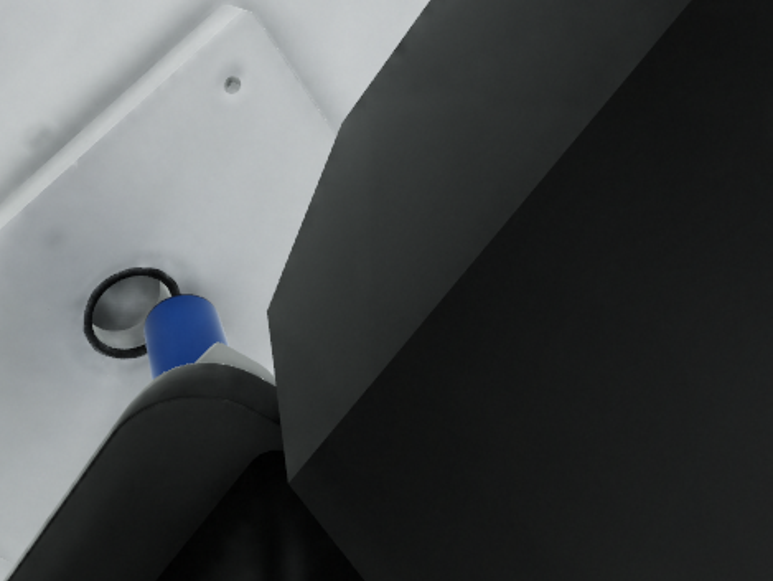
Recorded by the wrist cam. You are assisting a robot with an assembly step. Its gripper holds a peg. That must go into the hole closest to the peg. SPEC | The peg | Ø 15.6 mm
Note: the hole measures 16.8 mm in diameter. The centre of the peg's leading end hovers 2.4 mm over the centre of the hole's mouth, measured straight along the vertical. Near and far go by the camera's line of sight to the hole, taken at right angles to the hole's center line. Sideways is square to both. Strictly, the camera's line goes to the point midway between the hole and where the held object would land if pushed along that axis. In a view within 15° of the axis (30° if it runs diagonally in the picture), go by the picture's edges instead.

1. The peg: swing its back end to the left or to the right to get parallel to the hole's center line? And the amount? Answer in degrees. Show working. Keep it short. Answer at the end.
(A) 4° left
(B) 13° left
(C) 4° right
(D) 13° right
Leading end at [181, 324]
10 mm back along its center line: [189, 356]
If it were straight, that would be at [200, 351]
The difference has a component of 12.2 px to the left
At about 5.29 px/mm, that's 12.2 / 5.29 = 2.3 mm
Its back end leans asin(2.3 / 10) = 13° that way, so its leading end points to the right
Final answer: D
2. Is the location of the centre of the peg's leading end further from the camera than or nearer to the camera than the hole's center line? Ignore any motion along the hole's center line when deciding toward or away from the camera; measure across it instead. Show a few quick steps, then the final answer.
Leading end at [181, 324], hole at [133, 314]
Gap along the axis ≈ 2.4 mm
Pushed straight in, it lands at [177, 318]
Its miss has a component of 28.7 px further from the camera
Scale that way ≈ 3.99 px/mm
Offset = 28.7 / 3.99 = 7.2 mm
Final answer: further
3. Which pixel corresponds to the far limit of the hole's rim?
[152, 342]
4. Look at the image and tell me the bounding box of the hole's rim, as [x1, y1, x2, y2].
[92, 276, 173, 351]
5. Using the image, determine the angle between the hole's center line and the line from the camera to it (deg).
35°
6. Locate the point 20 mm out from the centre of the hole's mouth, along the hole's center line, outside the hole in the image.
[168, 370]
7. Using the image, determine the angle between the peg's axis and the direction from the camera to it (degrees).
38°
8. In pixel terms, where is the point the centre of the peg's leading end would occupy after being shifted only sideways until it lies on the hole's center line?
[137, 320]
